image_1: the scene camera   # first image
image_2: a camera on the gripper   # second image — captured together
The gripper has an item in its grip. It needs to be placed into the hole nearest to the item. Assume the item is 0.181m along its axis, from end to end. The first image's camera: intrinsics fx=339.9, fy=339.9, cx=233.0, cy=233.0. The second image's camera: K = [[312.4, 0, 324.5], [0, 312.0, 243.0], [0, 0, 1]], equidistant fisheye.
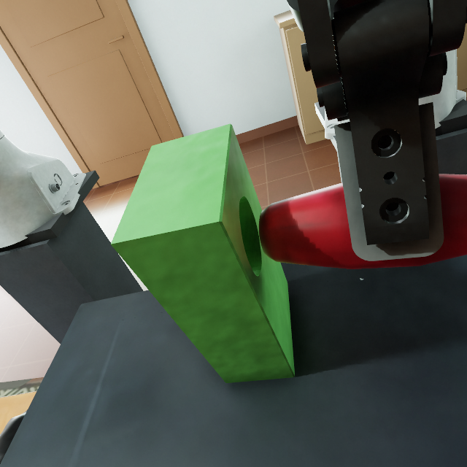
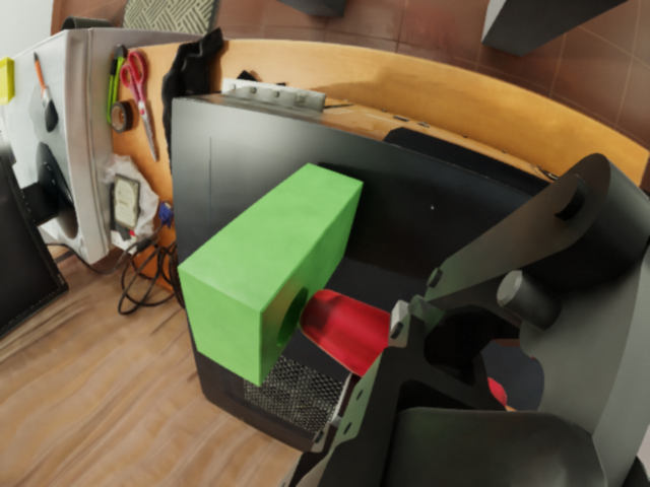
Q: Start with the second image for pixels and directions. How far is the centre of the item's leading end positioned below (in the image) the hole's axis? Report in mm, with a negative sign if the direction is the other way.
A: -6
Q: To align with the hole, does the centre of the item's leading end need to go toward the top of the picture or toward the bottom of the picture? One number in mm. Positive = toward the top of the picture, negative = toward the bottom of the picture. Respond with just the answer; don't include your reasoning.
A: -6
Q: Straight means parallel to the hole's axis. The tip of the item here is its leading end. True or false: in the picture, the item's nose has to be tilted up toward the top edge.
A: False
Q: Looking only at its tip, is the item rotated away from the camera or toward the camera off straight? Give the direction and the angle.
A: Toward the camera, 6°
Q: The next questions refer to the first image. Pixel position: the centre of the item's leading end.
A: (262, 233)
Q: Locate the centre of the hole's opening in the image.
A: (251, 235)
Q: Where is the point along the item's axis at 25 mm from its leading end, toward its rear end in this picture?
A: (333, 226)
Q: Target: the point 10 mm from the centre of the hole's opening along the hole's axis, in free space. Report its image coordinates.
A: (279, 230)
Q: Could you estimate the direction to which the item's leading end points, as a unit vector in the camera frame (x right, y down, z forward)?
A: [-0.92, 0.09, 0.37]
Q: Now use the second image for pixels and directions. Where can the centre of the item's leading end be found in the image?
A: (305, 305)
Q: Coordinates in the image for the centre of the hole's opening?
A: (293, 316)
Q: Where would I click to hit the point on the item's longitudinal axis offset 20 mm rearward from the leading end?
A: (347, 330)
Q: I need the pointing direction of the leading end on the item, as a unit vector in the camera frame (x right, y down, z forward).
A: [-0.86, -0.49, 0.13]
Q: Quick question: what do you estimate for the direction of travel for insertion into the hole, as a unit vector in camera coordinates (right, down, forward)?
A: [-0.91, -0.37, 0.21]
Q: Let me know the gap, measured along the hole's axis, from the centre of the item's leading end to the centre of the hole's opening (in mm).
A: 3 mm
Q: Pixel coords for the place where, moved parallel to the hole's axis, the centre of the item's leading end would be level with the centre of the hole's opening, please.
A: (299, 302)
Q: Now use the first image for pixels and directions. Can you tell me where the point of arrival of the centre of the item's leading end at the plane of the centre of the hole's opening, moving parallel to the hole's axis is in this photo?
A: (254, 235)
